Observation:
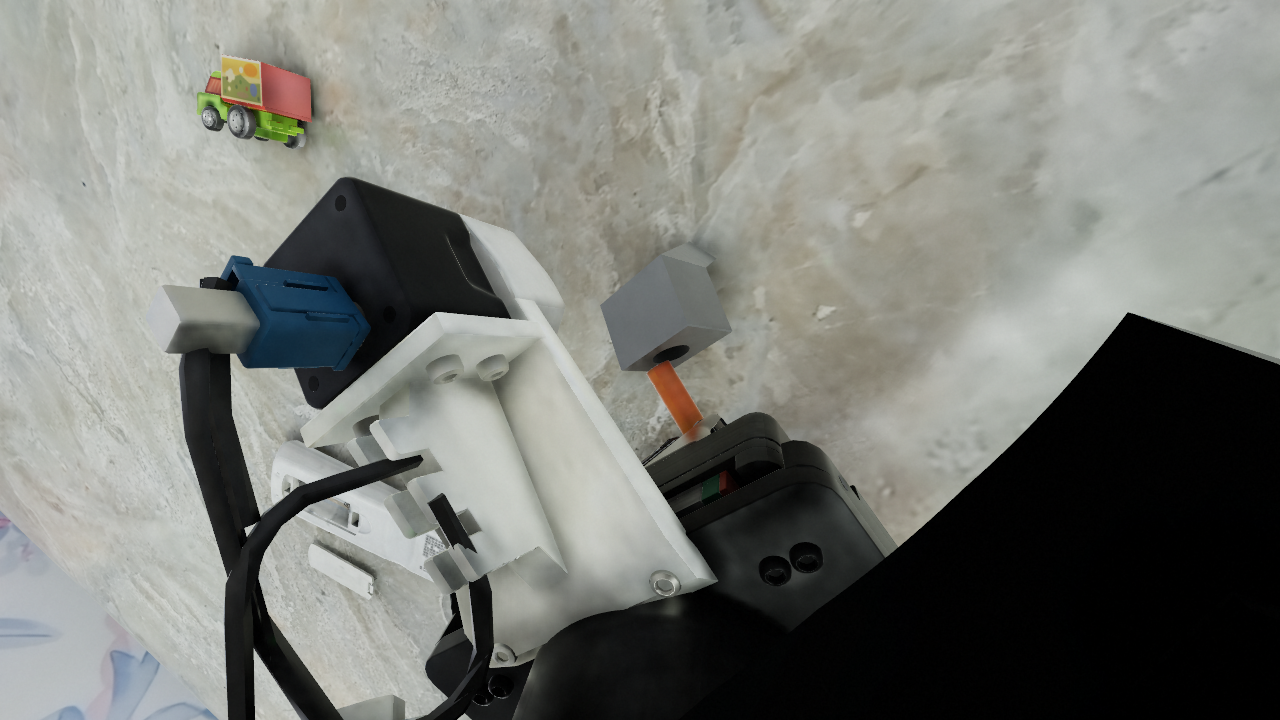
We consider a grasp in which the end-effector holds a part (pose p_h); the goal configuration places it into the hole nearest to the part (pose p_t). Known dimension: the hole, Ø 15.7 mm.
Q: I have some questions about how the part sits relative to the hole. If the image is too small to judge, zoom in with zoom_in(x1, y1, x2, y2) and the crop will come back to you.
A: zoom_in(580, 320, 710, 450)
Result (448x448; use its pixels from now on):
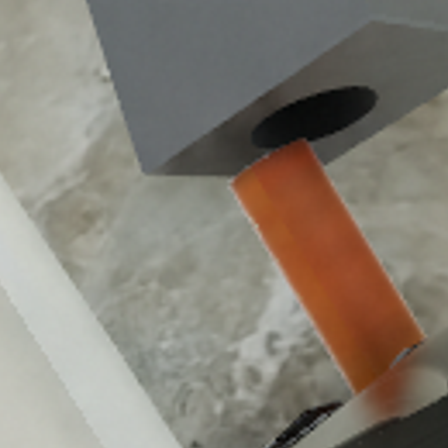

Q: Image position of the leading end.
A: [264, 157]

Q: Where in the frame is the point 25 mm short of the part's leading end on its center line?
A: [377, 345]

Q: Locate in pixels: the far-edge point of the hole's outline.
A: [320, 138]

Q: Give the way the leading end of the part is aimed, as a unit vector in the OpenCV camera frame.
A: [-0.51, -0.85, 0.10]

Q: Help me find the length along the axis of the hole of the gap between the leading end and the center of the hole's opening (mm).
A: 2 mm

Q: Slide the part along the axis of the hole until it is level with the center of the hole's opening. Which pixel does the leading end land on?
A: [257, 138]

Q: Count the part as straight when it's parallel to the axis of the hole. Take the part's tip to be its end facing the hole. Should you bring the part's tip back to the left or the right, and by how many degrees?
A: The right, 11.3°

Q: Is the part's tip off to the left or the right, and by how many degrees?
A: The left, 11.3°

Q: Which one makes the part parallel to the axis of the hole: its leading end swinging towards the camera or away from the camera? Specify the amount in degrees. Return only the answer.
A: Away, 14.0°
